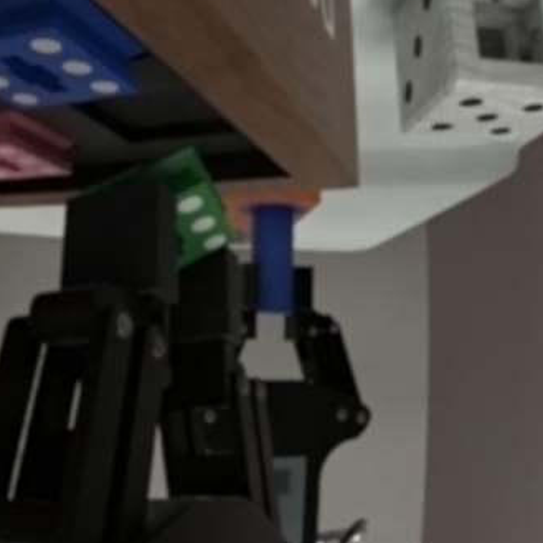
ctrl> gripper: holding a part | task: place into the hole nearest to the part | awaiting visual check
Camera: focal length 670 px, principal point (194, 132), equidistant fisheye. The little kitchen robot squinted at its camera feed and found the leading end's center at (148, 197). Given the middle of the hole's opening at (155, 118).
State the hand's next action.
Tilt the part's back end 19° left and 24° farther from the camera, pivoting on its leading end. Twist it 9° counterclockwise, as seen from its back end. Shift the part 4.3 mm farther from the camera. Then push it straight in.
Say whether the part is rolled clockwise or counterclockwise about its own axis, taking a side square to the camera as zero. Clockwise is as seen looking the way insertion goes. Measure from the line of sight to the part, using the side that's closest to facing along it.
Counterclockwise
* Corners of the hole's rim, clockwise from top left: (64, 103), (187, 86), (240, 132), (130, 143)
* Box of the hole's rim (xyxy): [64, 86, 240, 143]
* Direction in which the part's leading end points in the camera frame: [-0.31, -0.72, 0.62]
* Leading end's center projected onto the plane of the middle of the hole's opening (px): (153, 111)
